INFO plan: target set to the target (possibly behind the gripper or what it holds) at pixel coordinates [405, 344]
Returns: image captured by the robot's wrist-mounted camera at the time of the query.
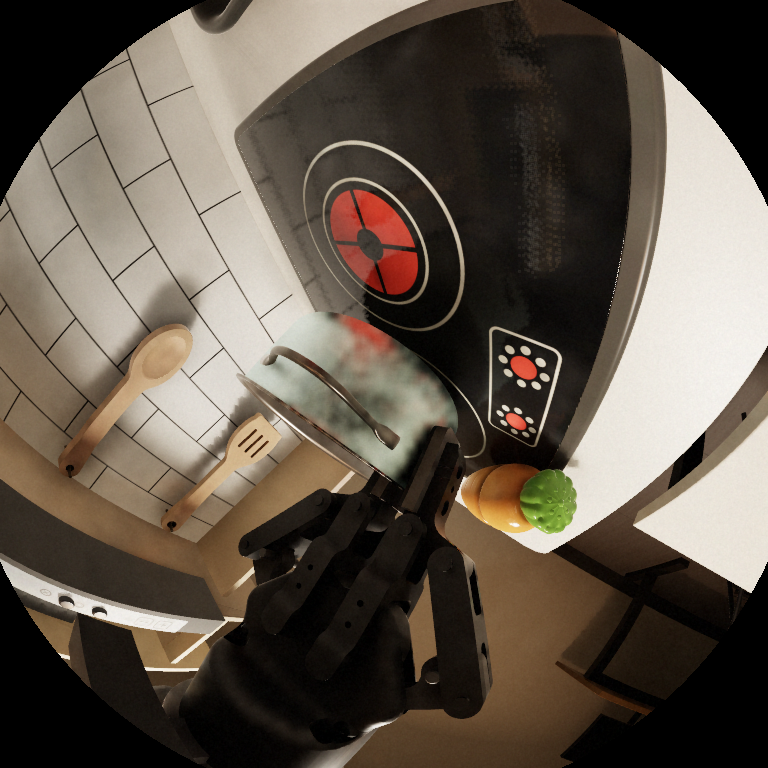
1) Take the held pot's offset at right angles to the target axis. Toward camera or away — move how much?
23.2 mm toward the camera.
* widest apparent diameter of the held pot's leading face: 173 px
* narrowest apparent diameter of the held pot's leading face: 66 px
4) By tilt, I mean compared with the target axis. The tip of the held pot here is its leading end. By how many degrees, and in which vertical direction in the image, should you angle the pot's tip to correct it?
10° down
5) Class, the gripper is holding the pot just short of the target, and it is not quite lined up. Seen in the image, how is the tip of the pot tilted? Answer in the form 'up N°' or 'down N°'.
up 10°
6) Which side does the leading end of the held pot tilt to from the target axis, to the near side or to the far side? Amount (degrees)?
far side, 1°
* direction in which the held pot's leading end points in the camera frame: [0.54, -0.77, 0.34]
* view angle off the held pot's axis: 69°
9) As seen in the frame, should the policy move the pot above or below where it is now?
Above
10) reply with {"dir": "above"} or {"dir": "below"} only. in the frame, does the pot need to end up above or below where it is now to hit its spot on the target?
{"dir": "above"}
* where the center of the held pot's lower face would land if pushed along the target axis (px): [394, 359]
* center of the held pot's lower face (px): [378, 374]
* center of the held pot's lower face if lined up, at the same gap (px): [387, 361]
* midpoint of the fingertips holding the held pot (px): [432, 448]
